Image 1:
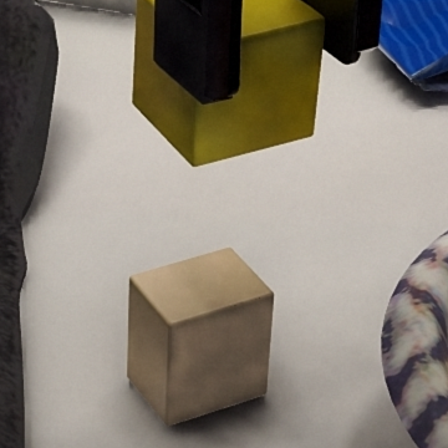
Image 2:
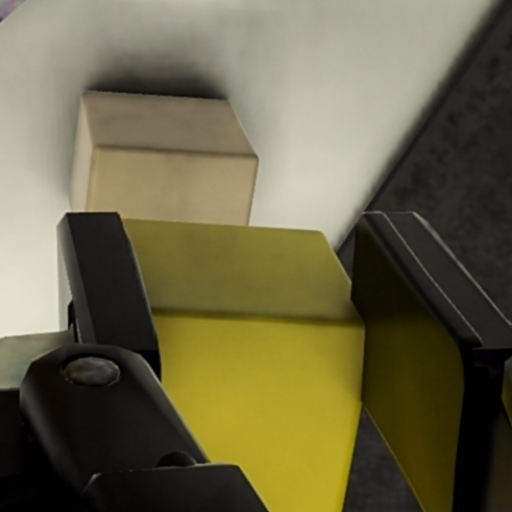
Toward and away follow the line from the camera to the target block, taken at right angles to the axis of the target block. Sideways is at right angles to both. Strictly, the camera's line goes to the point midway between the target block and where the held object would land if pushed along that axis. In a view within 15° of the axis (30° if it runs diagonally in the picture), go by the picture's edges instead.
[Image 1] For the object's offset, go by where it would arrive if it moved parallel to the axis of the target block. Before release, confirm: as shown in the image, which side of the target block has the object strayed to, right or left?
Right
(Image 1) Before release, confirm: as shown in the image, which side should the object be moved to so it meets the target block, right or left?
Left
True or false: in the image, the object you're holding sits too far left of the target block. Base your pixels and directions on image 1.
False
